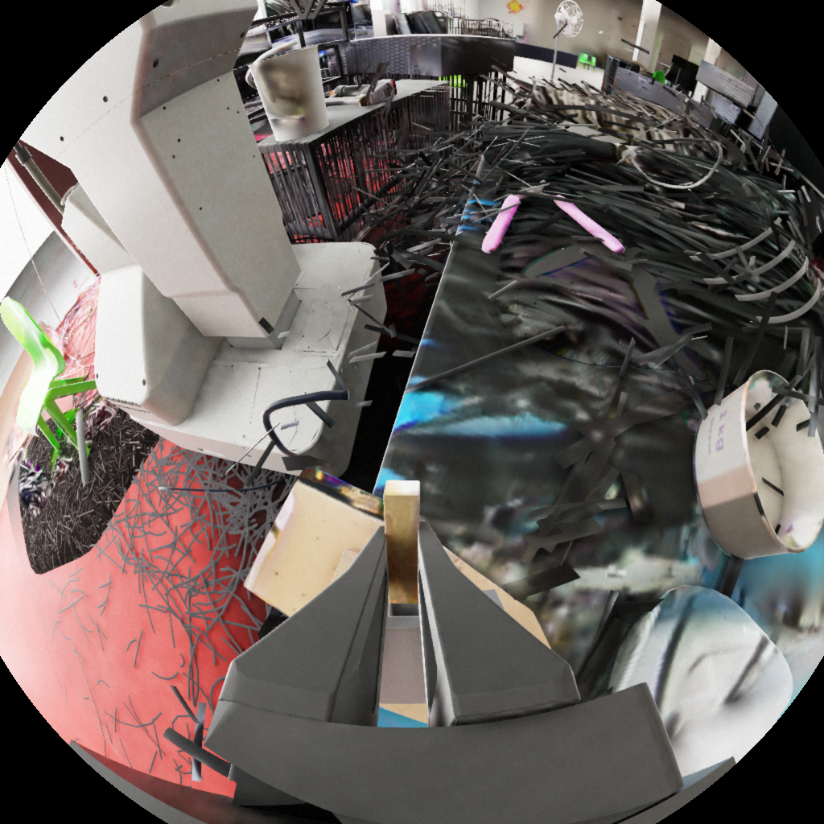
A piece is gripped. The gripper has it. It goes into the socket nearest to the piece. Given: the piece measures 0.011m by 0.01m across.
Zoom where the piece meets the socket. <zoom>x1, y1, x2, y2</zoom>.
<zoom>320, 480, 500, 660</zoom>
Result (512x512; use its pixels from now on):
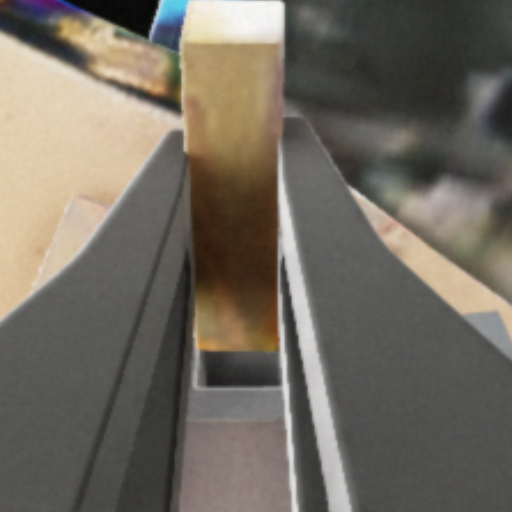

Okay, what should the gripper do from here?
Swing the piece's back end 11.7° farther from the camera, pivoting on its leading end. Twist it 2.5° counterclockwise, as seen from its back end. Move the piece 1.6 mm farther from the camera. Then slide it straight in.

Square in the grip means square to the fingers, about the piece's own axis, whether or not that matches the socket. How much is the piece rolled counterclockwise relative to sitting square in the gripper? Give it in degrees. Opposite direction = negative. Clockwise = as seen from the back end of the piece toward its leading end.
-1.7

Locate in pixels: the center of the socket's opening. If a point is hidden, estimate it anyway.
(241, 364)

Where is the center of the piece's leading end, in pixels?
(239, 326)

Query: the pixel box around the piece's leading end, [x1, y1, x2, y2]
[195, 300, 280, 353]

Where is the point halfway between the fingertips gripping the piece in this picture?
(236, 161)

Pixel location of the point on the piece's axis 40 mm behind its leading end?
(234, 81)

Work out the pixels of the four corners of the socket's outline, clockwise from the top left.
(200, 343), (282, 342), (285, 386), (197, 387)

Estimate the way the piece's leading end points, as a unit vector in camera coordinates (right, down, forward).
[0.00, 0.97, 0.24]

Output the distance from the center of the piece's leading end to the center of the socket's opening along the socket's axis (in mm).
7.9 mm

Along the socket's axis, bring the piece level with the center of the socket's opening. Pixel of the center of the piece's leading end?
(240, 371)

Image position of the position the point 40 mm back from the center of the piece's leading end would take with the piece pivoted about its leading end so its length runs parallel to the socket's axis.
(232, 53)
